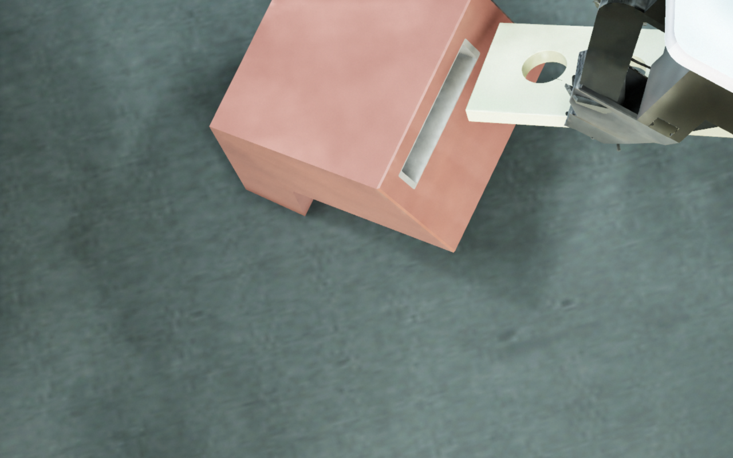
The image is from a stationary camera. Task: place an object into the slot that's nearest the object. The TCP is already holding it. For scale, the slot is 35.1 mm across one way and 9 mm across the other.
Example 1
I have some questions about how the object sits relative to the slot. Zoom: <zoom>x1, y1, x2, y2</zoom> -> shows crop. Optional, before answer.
<zoom>340, 0, 660, 320</zoom>
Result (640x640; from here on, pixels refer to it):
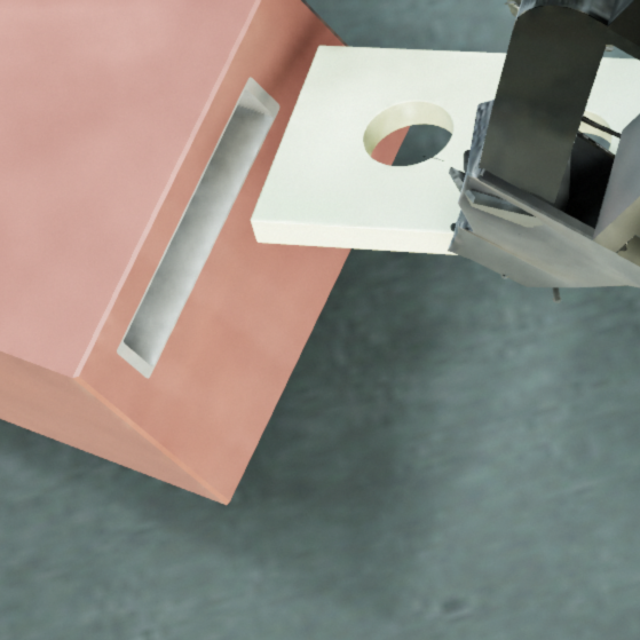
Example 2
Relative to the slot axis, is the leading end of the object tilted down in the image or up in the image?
down
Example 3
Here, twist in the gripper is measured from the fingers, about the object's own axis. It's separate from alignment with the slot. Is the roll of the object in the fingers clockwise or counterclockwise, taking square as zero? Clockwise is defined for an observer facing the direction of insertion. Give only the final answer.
clockwise
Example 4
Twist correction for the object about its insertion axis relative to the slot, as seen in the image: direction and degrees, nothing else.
counterclockwise 23.2°
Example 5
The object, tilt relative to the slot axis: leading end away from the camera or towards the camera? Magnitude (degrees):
9.5° towards
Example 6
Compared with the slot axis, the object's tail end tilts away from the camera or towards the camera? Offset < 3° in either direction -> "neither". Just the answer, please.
away
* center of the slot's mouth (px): (199, 228)
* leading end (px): (287, 142)
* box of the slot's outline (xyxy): [122, 87, 274, 367]
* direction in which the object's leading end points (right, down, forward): [-0.92, -0.07, 0.38]
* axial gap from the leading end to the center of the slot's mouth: 8.5 mm
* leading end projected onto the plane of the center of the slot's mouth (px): (231, 123)
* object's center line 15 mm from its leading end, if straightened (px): (389, 177)
